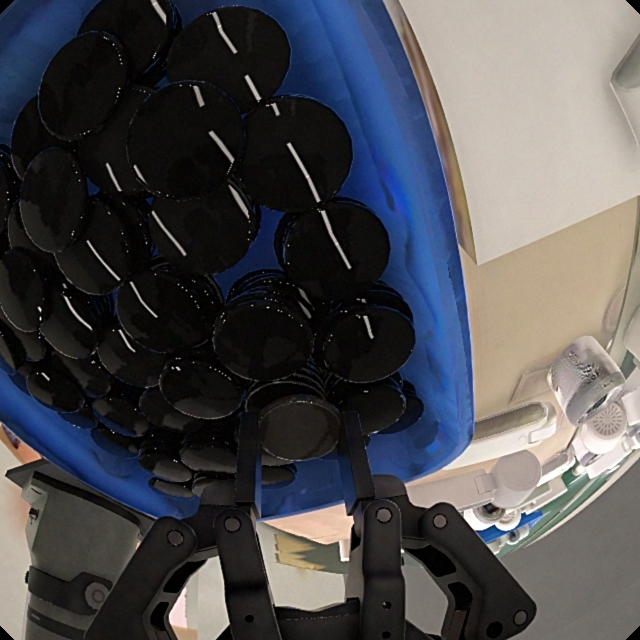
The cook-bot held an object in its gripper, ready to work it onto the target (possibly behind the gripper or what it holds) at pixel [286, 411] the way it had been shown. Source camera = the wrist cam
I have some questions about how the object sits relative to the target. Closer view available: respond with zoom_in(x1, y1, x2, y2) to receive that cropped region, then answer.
zoom_in(220, 320, 380, 480)
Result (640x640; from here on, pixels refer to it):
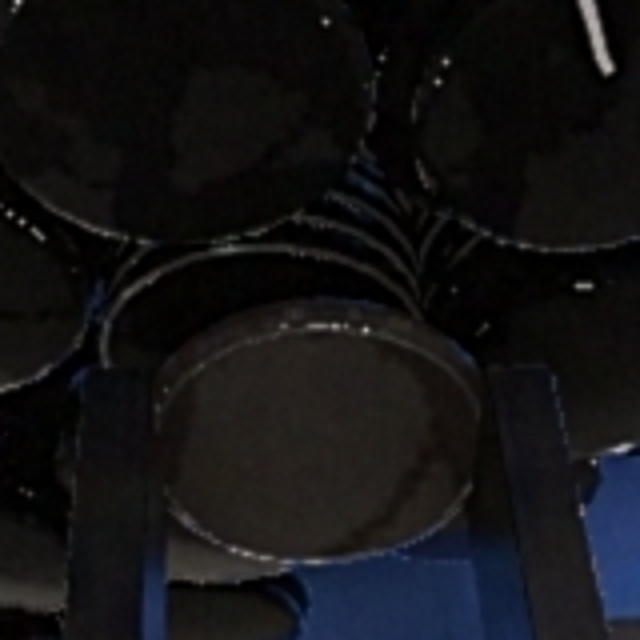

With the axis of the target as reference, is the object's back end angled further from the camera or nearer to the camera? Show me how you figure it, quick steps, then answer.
If it were straight, the object would be seen about 55° from end-on
It's seen about 44° from end-on
Its back end leans 55 - 44 = 11° nearer to the camera, so its leading end points further from the camera
Final answer: nearer

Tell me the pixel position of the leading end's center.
(317, 432)

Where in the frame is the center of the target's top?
(264, 365)

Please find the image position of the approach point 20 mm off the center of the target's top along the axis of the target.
(271, 522)

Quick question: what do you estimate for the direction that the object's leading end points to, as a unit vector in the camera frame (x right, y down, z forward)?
[-0.10, -0.40, 0.91]

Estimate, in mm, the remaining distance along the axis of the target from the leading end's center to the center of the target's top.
9.5 mm

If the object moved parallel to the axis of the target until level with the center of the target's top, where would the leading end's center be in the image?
(312, 361)

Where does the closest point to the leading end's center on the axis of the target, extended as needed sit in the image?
(267, 437)
